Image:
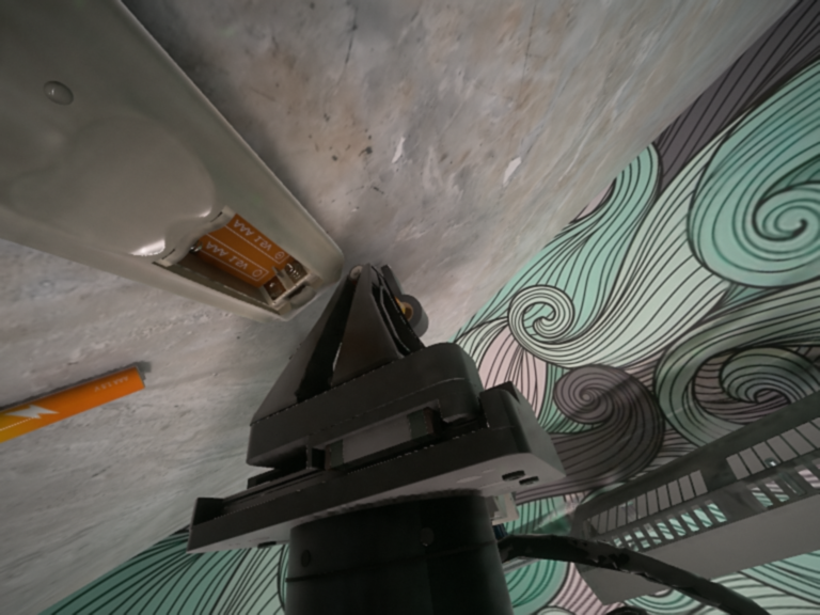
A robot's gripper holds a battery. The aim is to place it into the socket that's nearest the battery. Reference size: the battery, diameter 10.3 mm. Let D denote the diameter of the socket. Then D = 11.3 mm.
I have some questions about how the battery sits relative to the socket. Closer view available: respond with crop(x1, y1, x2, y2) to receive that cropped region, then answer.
crop(340, 260, 450, 370)
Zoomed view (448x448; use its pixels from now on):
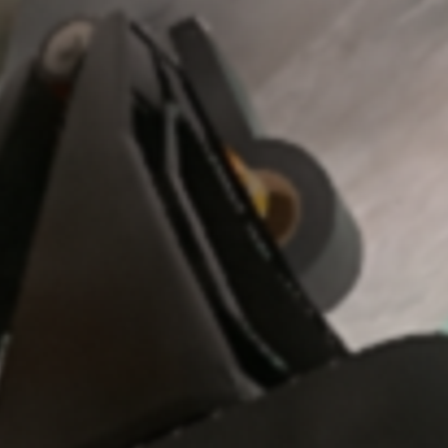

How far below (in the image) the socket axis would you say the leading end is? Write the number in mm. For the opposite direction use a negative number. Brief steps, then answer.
Leading end at (237, 210), socket at (258, 211)
Gap along the axis ≈ 7.0 mm
Pushed straight in, it lands at (247, 221)
Its miss has a component of 9.2 px toward the bottom of the picture
Scale that way ≈ 6.49 px/mm
Offset = 9.2 / 6.49 = 1.4 mm
Final answer: 1.4

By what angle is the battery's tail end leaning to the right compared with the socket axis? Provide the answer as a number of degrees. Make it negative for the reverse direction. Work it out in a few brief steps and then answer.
Leading end at (237, 210)
30 mm back along its center line: (128, 104)
If it were straight, that would be at (183, 154)
The difference has a component of 62.0 px to the left
At about 7.75 px/mm, that's 62.0 / 7.75 = 8.0 mm
Its tail end leans asin(8.0 / 30) = 15° that way, so its leading end points to the right
Final answer: -15

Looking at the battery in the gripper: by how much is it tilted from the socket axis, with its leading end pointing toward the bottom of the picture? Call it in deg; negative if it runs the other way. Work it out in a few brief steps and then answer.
Leading end at (237, 210)
30 mm back along its center line: (128, 104)
If it were straight, that would be at (183, 154)
The difference has a component of 58.3 px toward the top of the picture
At about 7.67 px/mm, that's 58.3 / 7.67 = 7.6 mm
Its tail end leans asin(7.6 / 30) = 15° that way, so its leading end points toward the bottom of the picture
Final answer: 15
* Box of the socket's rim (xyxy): [221, 175, 294, 248]
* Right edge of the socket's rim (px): (295, 210)
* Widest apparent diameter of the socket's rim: 75 px
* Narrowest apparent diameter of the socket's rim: 71 px
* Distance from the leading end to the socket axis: 2.1 mm
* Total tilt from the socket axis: 22 degrees
